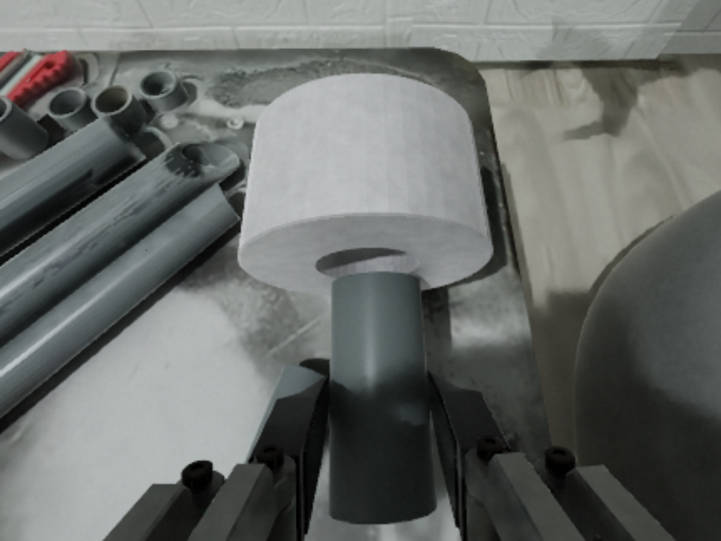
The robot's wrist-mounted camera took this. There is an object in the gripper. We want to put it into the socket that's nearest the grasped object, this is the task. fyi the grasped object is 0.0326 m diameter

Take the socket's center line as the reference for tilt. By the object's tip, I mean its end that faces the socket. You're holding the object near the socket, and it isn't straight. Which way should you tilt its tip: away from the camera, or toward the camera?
away
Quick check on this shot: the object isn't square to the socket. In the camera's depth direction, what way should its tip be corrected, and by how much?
Away from the camera, 3°
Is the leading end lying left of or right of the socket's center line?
Right
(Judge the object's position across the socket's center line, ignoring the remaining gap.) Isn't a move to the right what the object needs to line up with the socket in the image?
No
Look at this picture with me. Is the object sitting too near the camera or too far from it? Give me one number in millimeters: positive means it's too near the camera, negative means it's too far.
-16 mm
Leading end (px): (375, 282)
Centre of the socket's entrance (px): (367, 265)
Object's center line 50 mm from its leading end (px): (380, 439)
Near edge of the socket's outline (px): (366, 247)
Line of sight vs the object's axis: 78°
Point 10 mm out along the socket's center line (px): (368, 295)
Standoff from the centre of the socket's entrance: 1 mm
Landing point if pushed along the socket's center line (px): (375, 278)
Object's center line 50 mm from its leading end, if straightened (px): (380, 440)
